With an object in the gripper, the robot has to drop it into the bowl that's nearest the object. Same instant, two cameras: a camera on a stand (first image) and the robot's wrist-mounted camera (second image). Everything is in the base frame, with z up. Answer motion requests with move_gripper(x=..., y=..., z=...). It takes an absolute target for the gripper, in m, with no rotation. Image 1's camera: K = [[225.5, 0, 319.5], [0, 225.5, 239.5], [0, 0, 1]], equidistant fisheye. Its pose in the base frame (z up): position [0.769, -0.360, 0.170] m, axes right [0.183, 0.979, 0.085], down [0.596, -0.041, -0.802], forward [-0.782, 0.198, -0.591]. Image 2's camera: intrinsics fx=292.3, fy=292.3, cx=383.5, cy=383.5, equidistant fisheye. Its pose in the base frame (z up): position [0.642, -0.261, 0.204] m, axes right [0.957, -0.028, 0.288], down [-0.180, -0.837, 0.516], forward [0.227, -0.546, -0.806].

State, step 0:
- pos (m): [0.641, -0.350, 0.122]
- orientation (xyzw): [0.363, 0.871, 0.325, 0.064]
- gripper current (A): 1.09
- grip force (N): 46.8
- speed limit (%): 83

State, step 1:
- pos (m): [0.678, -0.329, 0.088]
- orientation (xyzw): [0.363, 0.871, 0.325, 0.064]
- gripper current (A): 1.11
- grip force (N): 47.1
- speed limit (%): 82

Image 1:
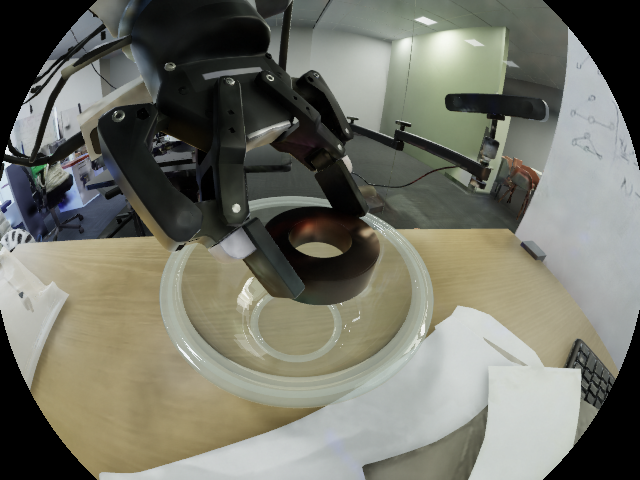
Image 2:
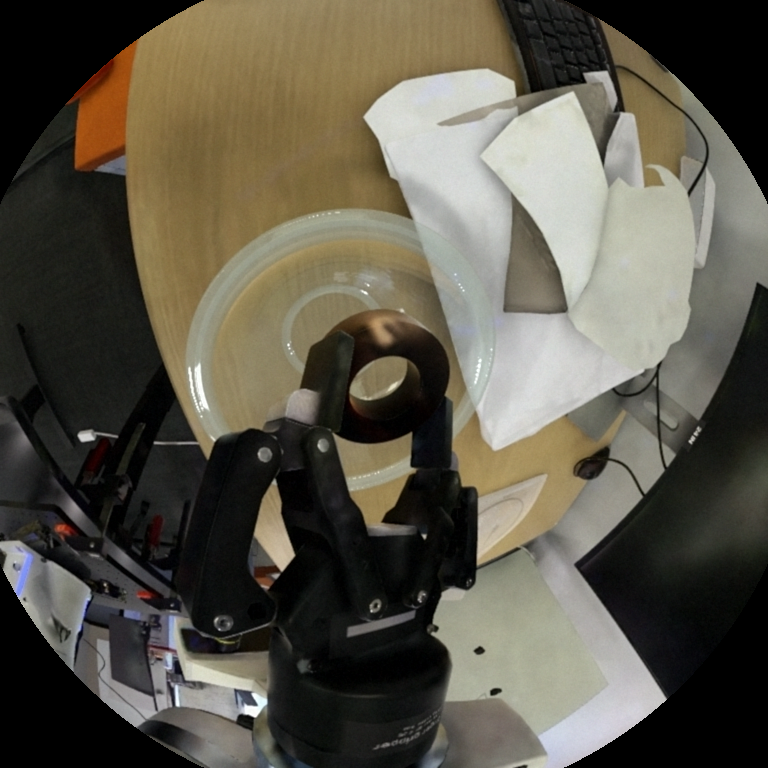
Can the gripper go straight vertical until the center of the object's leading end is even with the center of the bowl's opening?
move_gripper(x=0.678, y=-0.329, z=0.084)

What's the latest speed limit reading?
82%

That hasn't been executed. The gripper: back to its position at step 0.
move_gripper(x=0.641, y=-0.350, z=0.122)
